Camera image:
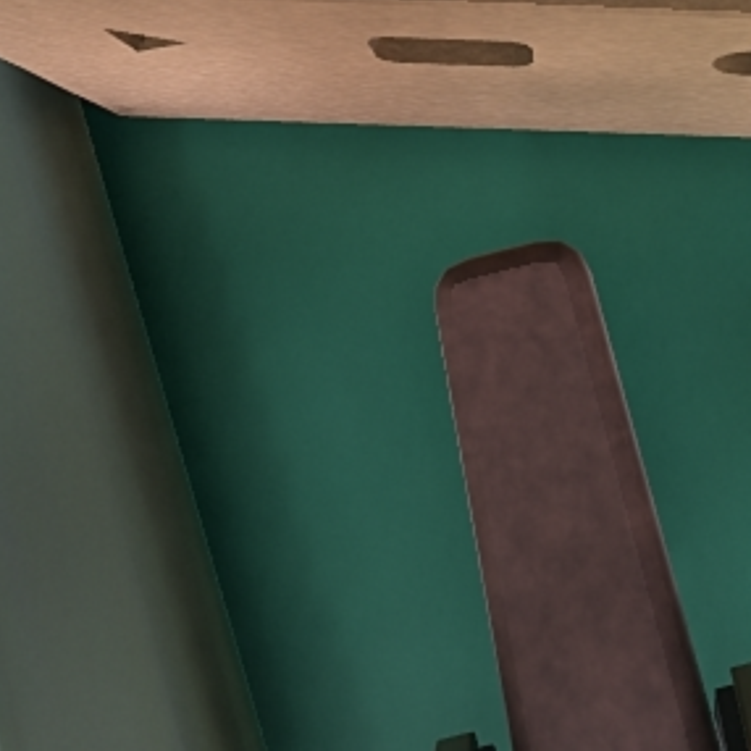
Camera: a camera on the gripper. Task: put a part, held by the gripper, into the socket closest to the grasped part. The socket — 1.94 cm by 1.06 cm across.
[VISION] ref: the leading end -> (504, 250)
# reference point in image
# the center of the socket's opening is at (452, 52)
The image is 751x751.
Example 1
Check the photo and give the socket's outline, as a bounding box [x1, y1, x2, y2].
[368, 36, 533, 66]
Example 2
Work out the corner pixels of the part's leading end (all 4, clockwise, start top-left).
(433, 265), (563, 232), (571, 235), (451, 266)
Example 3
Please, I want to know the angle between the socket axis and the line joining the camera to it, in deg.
73°
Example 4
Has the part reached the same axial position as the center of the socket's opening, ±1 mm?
No
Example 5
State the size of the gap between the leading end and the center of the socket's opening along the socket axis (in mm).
22.9 mm
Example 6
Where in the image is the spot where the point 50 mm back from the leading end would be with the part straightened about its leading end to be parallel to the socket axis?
(480, 736)
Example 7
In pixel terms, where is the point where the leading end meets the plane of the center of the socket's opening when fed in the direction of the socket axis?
(514, 66)
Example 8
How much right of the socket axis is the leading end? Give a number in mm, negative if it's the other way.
7.6
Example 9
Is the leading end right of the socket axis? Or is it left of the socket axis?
Right
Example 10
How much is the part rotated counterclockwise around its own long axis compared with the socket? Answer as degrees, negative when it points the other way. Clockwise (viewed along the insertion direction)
7
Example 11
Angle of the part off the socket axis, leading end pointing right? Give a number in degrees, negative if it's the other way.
-15
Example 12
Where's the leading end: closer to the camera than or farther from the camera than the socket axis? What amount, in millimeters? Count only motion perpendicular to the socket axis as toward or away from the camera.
Farther, 4.2 mm
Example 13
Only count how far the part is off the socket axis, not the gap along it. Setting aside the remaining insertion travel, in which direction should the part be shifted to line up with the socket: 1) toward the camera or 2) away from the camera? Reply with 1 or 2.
1
